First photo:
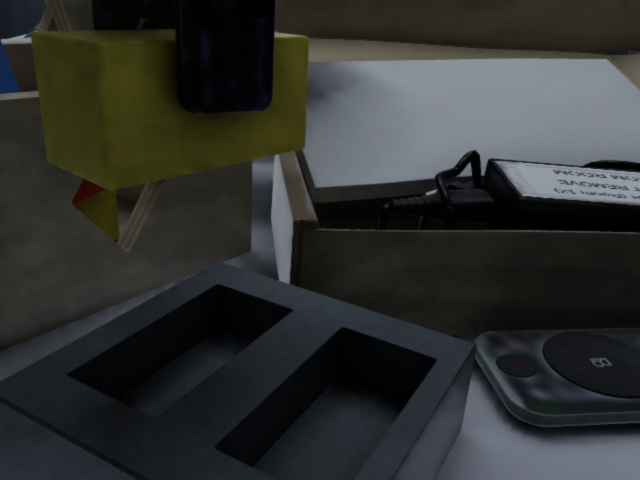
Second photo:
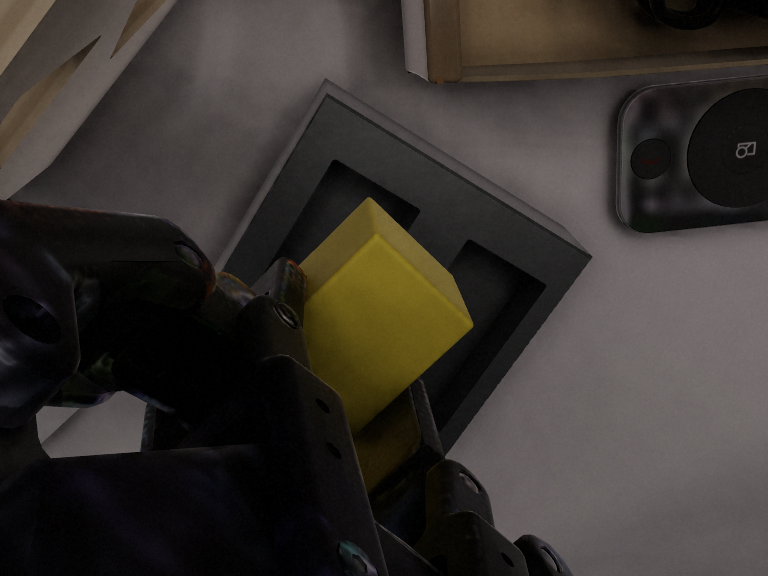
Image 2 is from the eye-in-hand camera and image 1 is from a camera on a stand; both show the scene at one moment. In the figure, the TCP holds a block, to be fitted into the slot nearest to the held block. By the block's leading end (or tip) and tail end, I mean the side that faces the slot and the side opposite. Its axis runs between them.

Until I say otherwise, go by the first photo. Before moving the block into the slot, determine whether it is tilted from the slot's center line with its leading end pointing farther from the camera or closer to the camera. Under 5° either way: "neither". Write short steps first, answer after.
If it were straight, the block would be seen about 74° from end-on
It's seen about 75° from end-on
Its tail end leans 75 - 74 = 1° farther from the camera, so its leading end points closer to the camera
So: neither
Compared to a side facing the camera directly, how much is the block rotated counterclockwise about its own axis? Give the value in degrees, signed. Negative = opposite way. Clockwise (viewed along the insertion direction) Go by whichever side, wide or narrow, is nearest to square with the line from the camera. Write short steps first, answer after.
Across its leading end, its midline runs from [75, 176] to [271, 139]
Square to the camera, that would run from [63, 157] to [299, 154]
So it's rolled about 35° counterclockwise
So: 35
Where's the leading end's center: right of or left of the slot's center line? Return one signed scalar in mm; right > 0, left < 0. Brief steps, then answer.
Leading end at [186, 155], slot at [191, 338]
Gap along the axis ≈ 50.4 mm
Pushed straight in, it lands at [192, 328]
Its miss has a component of 0.7 px right
Scale that way ≈ 3.66 px/mm
Offset = 0.7 / 3.66 = 0.2 mm
So: 0.2
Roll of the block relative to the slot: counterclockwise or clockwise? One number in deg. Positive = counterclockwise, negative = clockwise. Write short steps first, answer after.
Across its leading end, its midline runs from [75, 176] to [271, 139]
Matched to the slot, that would run from [93, 182] to [253, 135]
So it's rolled about 13° clockwise
So: -13
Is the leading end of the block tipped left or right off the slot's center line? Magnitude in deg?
0°
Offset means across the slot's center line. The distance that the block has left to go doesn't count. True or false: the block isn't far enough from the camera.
False
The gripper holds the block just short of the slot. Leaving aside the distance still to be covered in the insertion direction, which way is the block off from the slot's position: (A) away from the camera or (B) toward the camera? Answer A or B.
A
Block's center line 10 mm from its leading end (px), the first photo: [184, 115]
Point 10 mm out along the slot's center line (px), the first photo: [190, 307]
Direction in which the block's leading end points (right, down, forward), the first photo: [-0.04, 0.92, 0.38]
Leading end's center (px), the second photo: [324, 321]
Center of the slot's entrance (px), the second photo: [324, 269]
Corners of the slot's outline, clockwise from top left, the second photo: [333, 158], [421, 210], [316, 369], [231, 325]
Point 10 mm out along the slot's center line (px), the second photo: [325, 281]
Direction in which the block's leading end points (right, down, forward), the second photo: [-0.07, -0.36, 0.93]
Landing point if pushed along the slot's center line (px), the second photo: [321, 251]
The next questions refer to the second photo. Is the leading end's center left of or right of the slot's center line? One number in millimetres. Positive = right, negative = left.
-0.7
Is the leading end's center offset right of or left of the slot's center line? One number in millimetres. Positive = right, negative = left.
-0.7
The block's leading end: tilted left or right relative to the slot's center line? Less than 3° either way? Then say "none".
none
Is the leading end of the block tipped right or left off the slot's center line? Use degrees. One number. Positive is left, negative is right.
-1
